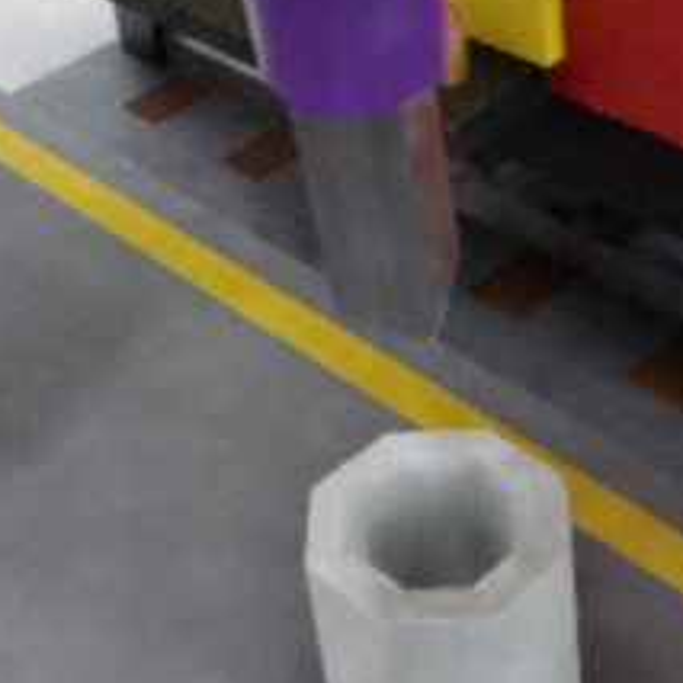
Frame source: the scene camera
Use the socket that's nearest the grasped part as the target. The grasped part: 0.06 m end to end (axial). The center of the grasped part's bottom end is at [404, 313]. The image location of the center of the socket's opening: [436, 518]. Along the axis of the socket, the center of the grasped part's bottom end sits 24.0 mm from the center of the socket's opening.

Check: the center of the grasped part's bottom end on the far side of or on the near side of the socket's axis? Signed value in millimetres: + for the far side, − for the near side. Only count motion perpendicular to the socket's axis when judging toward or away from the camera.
-2.2
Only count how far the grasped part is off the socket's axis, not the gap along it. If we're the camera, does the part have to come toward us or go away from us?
away from us
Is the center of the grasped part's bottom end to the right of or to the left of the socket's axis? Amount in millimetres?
0.5 mm left
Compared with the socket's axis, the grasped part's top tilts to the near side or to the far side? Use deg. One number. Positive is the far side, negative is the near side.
-7
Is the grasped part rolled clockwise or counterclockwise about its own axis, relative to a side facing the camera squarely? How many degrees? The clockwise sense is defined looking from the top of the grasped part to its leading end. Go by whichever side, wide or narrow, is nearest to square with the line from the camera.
20° clockwise
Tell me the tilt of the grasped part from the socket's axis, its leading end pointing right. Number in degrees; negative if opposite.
2
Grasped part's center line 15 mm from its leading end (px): [376, 164]
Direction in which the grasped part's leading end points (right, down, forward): [0.17, 0.77, 0.62]
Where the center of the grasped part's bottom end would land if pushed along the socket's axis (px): [433, 537]
